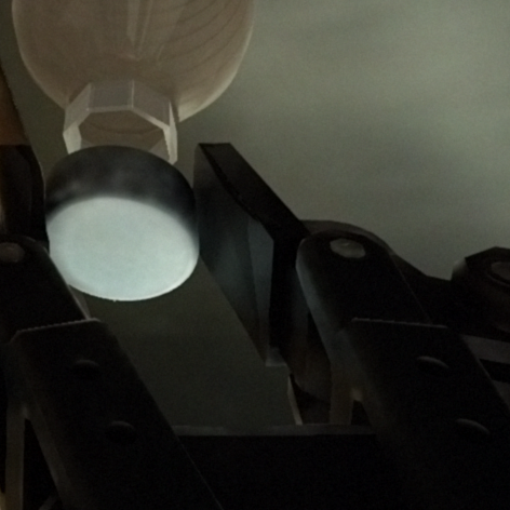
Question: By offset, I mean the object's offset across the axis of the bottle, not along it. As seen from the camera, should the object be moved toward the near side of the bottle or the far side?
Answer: far
